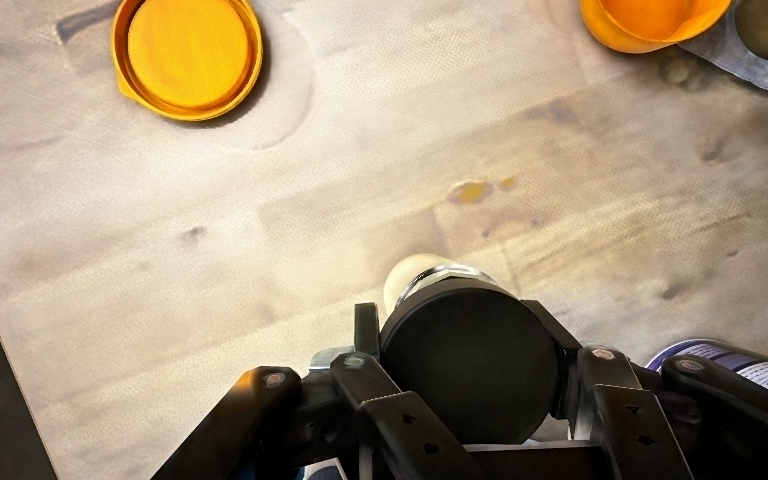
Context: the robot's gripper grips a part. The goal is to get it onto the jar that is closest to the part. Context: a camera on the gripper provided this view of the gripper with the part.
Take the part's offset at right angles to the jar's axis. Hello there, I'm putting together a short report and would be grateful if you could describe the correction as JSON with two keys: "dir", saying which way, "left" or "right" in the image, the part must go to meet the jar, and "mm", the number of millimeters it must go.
{"dir": "right", "mm": 6.7}
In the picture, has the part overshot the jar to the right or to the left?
It has overshot to the left.
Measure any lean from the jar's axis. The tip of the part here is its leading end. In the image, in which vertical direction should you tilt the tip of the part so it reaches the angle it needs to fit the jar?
Down
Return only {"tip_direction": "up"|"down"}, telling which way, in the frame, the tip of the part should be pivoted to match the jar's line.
{"tip_direction": "down"}
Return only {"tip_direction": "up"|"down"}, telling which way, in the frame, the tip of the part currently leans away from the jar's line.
{"tip_direction": "up"}
